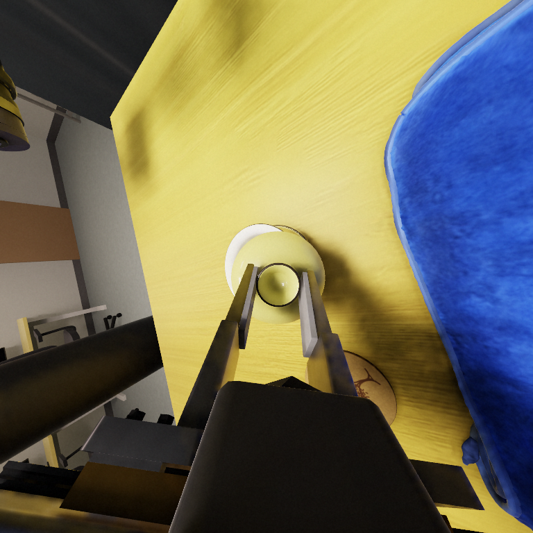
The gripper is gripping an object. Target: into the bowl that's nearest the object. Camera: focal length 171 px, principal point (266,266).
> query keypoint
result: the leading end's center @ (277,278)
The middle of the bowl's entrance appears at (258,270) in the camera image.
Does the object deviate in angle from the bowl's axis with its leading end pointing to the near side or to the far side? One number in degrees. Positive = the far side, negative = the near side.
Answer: +27

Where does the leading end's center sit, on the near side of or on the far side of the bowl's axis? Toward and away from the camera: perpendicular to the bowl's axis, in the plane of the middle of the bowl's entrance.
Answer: Near side

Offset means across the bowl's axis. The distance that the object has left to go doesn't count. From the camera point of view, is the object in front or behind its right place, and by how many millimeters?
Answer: In front, 27.6 mm
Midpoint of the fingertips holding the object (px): (278,278)
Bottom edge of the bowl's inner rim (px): (271,312)
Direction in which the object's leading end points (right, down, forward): [0.05, -0.07, 1.00]
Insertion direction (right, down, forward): [0.50, -0.11, 0.86]
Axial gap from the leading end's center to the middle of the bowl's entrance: 18.8 mm
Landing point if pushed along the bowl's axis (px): (286,274)
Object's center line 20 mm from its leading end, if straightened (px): (264,283)
